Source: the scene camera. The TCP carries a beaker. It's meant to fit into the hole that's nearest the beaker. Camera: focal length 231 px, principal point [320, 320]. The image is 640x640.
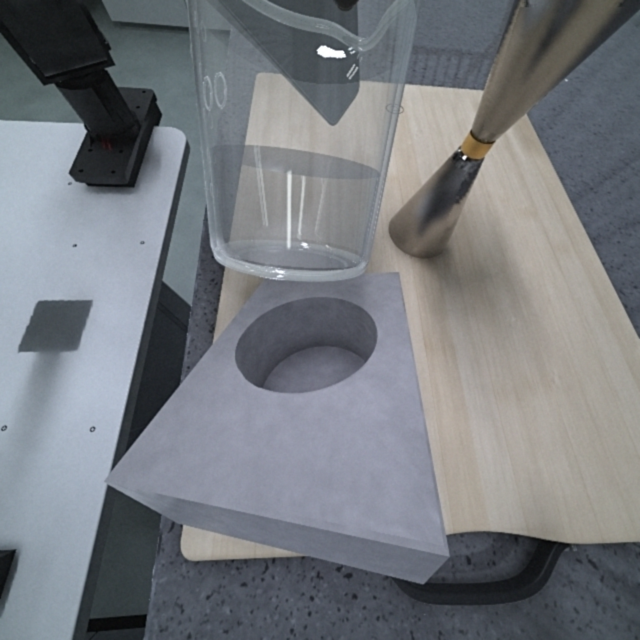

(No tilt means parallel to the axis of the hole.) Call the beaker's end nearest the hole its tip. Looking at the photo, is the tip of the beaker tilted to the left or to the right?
To the left.
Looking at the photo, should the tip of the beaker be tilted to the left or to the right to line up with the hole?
To the right.
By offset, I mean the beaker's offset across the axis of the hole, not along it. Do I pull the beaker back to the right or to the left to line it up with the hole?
left
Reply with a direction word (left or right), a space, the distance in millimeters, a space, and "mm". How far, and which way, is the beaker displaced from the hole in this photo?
right 1.3 mm
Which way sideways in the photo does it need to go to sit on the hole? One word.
left
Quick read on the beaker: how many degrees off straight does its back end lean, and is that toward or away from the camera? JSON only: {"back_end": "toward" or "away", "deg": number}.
{"back_end": "away", "deg": 7.5}
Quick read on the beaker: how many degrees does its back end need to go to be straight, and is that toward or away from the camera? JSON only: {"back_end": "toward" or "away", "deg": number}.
{"back_end": "toward", "deg": 7.5}
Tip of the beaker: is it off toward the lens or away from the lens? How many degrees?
Toward the lens, 7.5°
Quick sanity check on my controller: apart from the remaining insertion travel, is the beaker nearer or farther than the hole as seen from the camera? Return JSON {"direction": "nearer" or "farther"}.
{"direction": "farther"}
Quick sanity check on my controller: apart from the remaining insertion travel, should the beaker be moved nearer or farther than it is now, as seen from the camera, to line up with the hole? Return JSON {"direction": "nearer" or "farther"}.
{"direction": "nearer"}
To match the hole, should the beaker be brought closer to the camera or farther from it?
Closer
